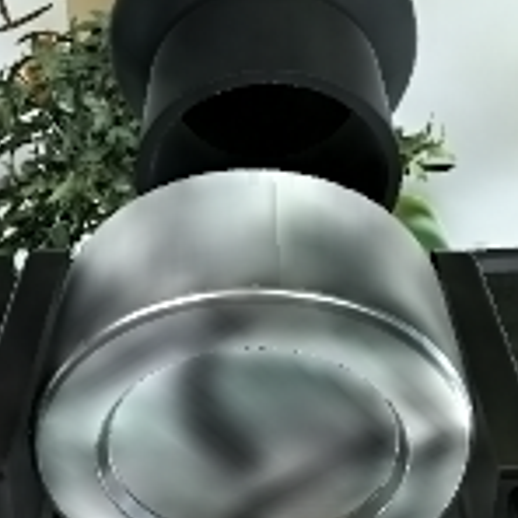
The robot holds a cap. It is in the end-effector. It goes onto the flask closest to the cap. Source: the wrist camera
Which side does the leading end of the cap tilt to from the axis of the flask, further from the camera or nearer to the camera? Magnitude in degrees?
further, 3.3 deg

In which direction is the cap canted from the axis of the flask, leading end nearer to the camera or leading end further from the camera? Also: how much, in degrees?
further, 3.3 deg

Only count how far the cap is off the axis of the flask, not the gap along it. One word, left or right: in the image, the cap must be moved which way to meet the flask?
right

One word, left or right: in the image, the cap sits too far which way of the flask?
left

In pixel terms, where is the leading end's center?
(251, 322)

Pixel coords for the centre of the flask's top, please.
(268, 182)

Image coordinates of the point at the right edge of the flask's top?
(404, 179)

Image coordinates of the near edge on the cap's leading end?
(246, 166)

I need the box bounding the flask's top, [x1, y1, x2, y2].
[135, 71, 404, 278]

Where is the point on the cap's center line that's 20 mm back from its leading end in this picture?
(252, 442)

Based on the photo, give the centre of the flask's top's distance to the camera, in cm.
15.7 cm

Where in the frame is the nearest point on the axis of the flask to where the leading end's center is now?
(273, 321)

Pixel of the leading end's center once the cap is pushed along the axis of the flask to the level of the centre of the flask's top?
(250, 183)
